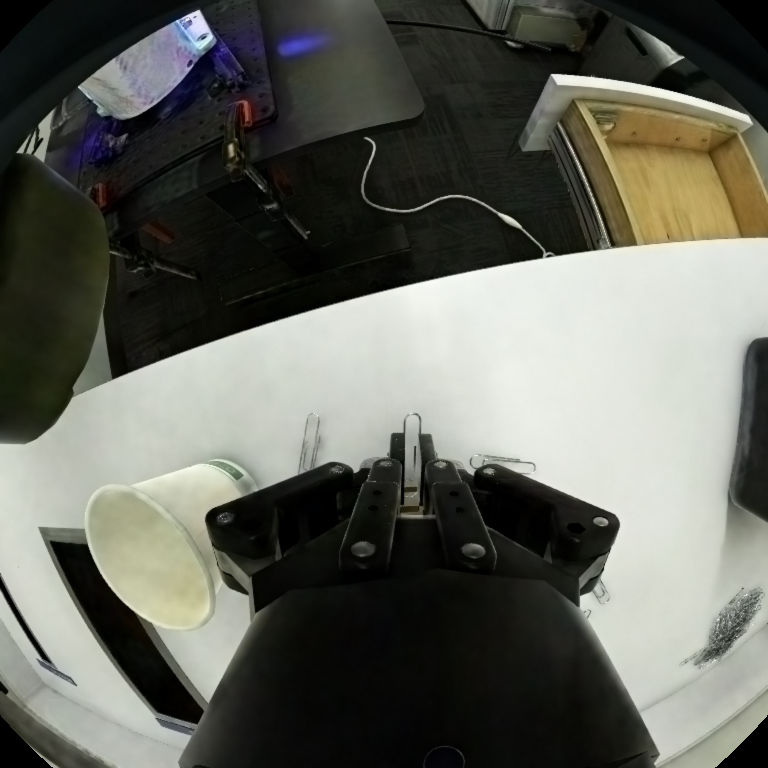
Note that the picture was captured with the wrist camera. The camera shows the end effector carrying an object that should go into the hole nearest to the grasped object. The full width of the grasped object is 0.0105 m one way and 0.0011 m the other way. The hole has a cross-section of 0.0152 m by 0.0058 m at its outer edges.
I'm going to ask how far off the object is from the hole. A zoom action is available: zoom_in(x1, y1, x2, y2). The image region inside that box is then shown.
zoom_in(350, 420, 460, 530)
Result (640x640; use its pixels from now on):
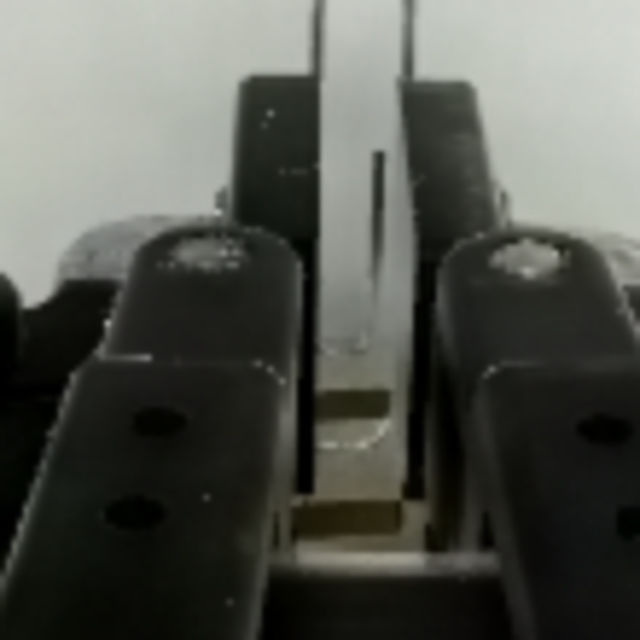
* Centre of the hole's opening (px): [325, 520]
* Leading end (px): [346, 456]
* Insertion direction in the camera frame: [0.08, 0.95, 0.31]
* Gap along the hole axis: 7 mm
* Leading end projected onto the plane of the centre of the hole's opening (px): [349, 515]
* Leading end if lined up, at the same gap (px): [321, 461]
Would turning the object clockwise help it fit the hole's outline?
Yes.
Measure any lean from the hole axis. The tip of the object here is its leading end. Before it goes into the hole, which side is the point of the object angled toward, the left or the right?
It's angled toward the left.
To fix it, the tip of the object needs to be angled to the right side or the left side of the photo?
It needs to be angled to the right side.
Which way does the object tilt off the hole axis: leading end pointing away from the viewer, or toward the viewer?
Toward
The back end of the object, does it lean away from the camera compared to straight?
Yes
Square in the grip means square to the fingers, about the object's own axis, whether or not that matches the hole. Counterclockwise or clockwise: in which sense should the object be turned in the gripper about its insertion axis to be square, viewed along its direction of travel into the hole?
Clockwise
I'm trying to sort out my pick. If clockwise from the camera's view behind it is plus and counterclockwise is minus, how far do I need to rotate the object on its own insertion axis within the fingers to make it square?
11°
